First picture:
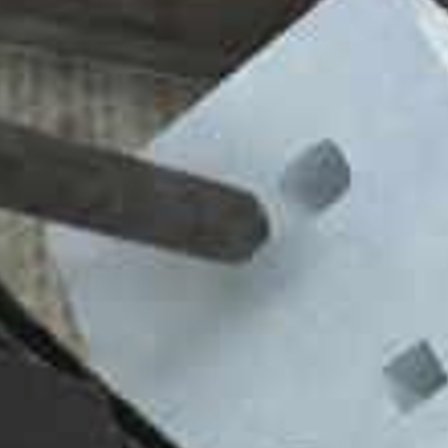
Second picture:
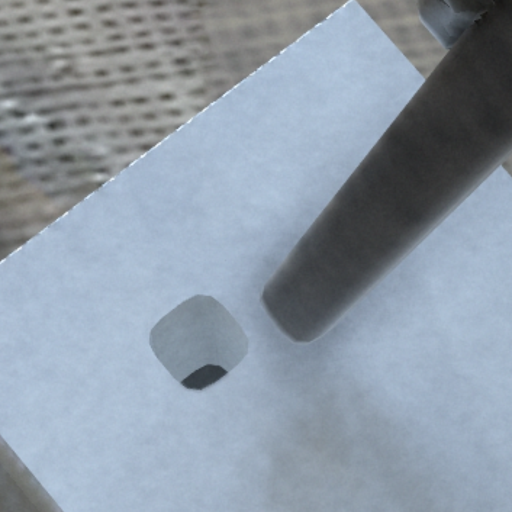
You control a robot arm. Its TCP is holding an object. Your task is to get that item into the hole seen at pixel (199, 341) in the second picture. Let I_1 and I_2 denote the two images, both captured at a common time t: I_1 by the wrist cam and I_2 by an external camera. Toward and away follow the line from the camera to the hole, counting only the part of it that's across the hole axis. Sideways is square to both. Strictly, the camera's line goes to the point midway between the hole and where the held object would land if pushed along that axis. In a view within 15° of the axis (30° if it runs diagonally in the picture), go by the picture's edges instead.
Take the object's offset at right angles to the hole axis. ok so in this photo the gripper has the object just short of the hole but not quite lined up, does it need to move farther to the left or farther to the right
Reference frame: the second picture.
farther to the left
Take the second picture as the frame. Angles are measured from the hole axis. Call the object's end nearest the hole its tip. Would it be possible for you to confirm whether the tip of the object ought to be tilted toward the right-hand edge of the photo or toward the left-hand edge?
It ought to be tilted toward the right-hand edge.
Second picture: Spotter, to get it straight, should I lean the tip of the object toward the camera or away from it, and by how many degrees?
Toward the camera, 5°
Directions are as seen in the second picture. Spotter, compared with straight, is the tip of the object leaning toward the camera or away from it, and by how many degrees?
Away from the camera, 5°
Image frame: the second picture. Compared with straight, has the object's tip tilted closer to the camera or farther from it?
Farther from the camera.
